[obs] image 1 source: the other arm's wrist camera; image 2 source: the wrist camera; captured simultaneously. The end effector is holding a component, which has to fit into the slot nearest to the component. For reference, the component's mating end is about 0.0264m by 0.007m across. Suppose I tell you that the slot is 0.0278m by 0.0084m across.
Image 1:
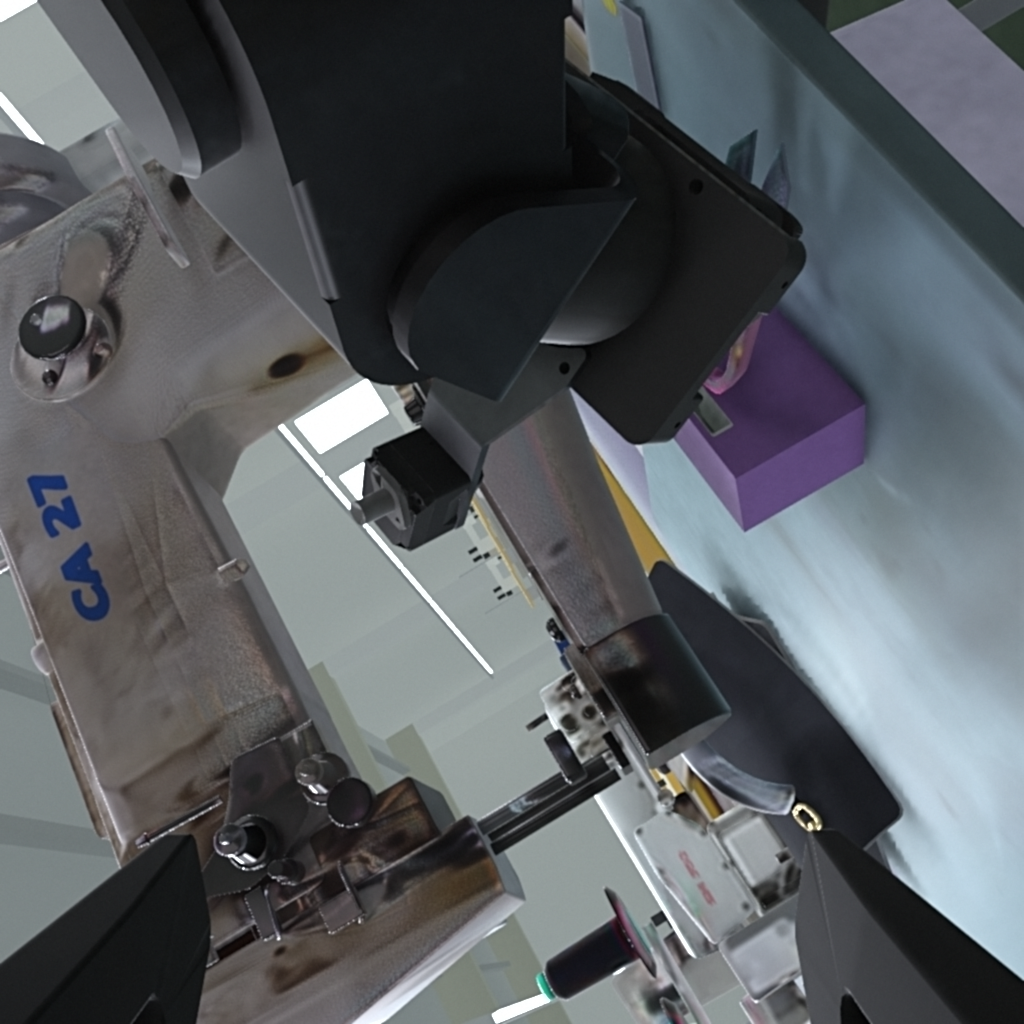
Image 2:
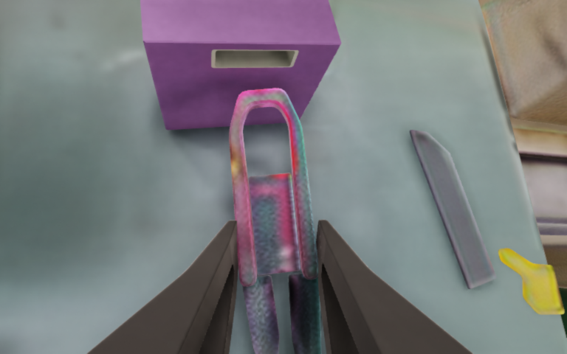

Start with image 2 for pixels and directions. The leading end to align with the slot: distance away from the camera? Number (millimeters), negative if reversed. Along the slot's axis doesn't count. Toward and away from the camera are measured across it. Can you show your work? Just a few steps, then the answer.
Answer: Image 2: leading end at (261,91), slot at (255,59)
Image 1: leading end at (709,380), slot at (702,404)
Let g be the gap along the axis, d the offset away from image 2's camera, and s the offset to the right in image 2
s ≈ 0.0 mm
In image 2 it looks 11.2 mm out along the axis: 0.78 g + 0.63 d = 11.2
In image 1 it looks 4.4 mm across the axis (right is positive): 0.78 d - 0.62 s = 4.4
Solving: g = 9.8 mm, d = 5.6 mm
So: -5.6

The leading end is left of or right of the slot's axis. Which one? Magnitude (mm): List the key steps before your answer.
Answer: Leading end at (261,91), slot at (255,59)
Gap along the axis ≈ 9.8 mm
Pushed straight in, it lands at (257,69)
Its miss has a component of 0.1 px right
Scale that way ≈ 2.76 px/mm
Offset = 0.1 / 2.76 = 0.0 mm
So: 0.0 mm

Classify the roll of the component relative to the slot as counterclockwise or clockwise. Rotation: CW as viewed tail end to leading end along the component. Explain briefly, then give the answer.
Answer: Across its leading end, its midline runs from (239,93) to (284,89)
Matched to the slot, that would run from (239,91) to (283,91)
So it's rolled about 13° counterclockwise
So: counterclockwise

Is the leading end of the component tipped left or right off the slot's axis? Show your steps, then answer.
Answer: Leading end at (261,91)
50 mm back along its center line: (275,229)
If it were straight, that would be at (289,227)
The difference has a component of 14.9 px left
At about 2.99 px/mm, that's 14.9 / 2.99 = 5.0 mm
Its tail end leans asin(5.0 / 50) = 6° that way, so its leading end points right
So: right

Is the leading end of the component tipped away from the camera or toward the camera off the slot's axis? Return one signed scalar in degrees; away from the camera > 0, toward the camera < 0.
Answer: -16

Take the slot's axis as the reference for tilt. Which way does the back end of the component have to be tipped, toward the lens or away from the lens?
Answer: Toward the lens

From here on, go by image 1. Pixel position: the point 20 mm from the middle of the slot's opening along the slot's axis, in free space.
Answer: (696,373)

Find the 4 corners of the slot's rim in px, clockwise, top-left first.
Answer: (674,386), (693,376), (731,423), (712,434)

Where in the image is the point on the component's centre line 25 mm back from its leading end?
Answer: (720,332)

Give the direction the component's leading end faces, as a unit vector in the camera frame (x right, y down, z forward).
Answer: [-0.01, 0.60, 0.80]

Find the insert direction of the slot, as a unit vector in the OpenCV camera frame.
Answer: [0.26, 0.49, 0.83]

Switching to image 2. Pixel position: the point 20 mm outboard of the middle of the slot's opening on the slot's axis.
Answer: (265,108)

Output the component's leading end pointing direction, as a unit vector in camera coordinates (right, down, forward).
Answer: [-0.10, -0.99, 0.03]

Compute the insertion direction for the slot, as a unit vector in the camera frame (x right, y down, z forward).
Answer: [-0.19, -0.94, 0.30]

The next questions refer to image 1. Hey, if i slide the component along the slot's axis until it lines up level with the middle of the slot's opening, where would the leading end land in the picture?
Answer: (712,395)

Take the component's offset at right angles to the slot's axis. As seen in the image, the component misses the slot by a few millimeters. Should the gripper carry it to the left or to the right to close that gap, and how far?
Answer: To the left, 4.3 mm
